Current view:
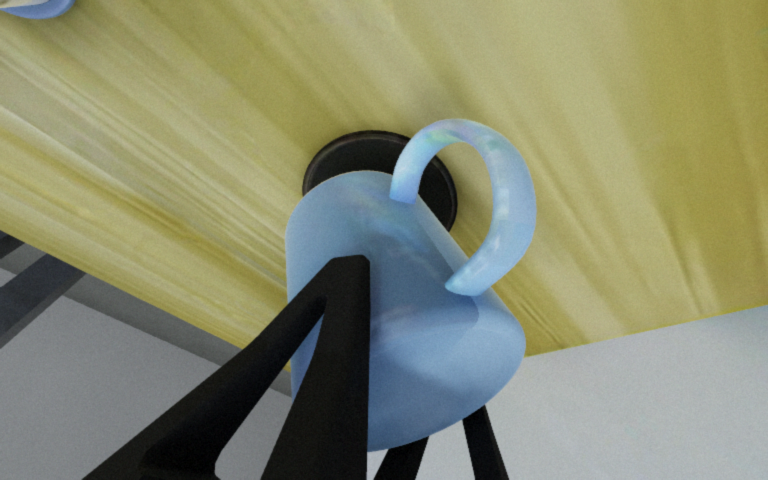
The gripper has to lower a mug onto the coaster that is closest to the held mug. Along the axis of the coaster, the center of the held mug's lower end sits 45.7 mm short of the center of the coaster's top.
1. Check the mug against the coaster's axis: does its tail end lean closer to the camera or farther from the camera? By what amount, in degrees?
closer, 12 degrees

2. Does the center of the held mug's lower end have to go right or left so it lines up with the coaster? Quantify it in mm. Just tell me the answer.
right, 6.4 mm

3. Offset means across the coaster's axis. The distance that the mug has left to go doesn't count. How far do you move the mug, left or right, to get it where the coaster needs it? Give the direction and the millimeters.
6.4 mm right

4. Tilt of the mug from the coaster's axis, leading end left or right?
left

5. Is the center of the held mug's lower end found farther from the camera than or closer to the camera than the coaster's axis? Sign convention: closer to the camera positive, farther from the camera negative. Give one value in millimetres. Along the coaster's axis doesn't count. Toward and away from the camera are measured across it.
13.1

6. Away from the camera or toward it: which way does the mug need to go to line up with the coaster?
away

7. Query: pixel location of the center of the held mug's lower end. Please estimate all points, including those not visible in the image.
(359, 237)

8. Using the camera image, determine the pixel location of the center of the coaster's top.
(377, 209)

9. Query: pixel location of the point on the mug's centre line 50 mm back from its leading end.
(384, 302)

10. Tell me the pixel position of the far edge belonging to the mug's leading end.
(351, 288)

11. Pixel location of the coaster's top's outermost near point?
(398, 136)

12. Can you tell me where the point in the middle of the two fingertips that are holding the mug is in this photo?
(413, 313)

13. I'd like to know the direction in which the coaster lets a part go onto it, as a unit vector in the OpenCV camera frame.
[0.13, -0.68, 0.72]

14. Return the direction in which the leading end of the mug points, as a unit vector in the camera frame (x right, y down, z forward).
[-0.28, -0.58, 0.77]

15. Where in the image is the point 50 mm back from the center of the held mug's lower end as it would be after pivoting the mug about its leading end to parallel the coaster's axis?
(338, 312)

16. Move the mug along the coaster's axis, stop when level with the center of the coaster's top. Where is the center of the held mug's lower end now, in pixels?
(372, 191)
